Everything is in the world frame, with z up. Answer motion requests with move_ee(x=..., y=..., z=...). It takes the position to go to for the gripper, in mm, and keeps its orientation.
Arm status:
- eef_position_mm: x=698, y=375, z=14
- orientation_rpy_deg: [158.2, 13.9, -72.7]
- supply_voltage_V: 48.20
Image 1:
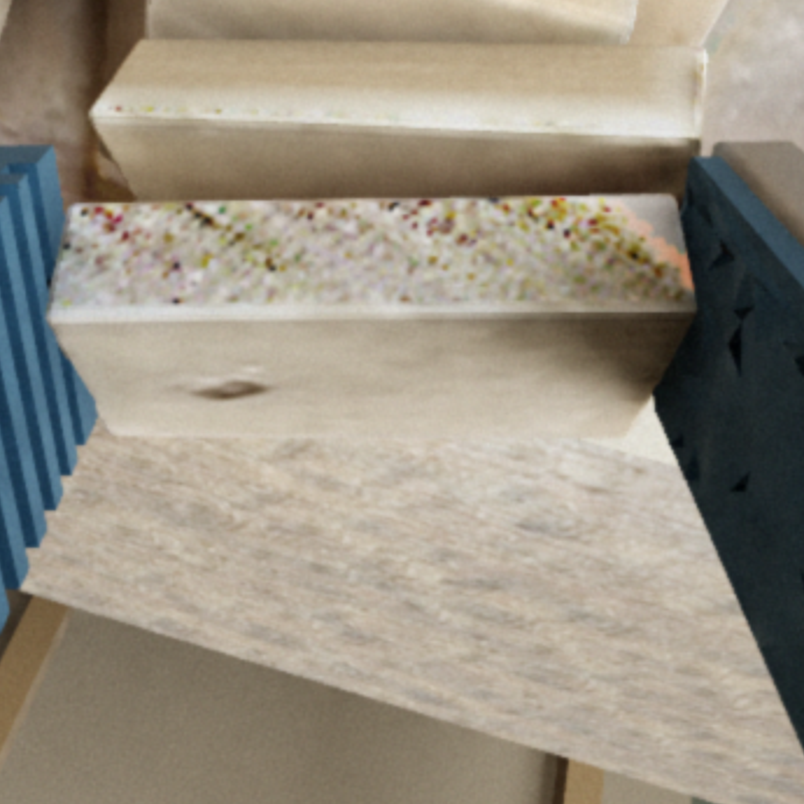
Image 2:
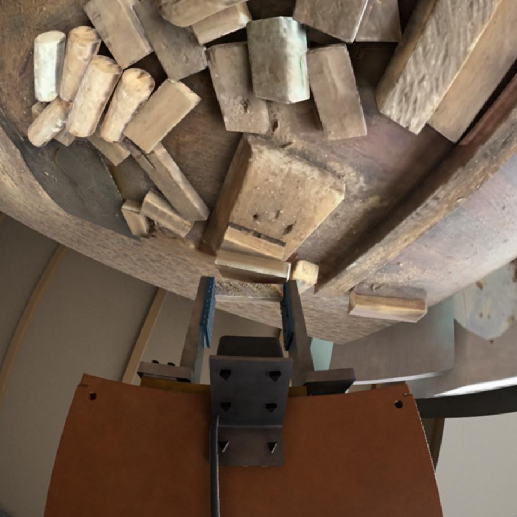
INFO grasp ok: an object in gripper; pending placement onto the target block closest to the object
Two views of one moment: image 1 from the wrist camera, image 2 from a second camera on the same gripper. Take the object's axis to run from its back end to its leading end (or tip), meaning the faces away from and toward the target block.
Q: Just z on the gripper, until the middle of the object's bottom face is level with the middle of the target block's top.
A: move_ee(x=698, y=375, z=7)
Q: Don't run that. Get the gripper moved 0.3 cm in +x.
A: move_ee(x=701, y=375, z=14)
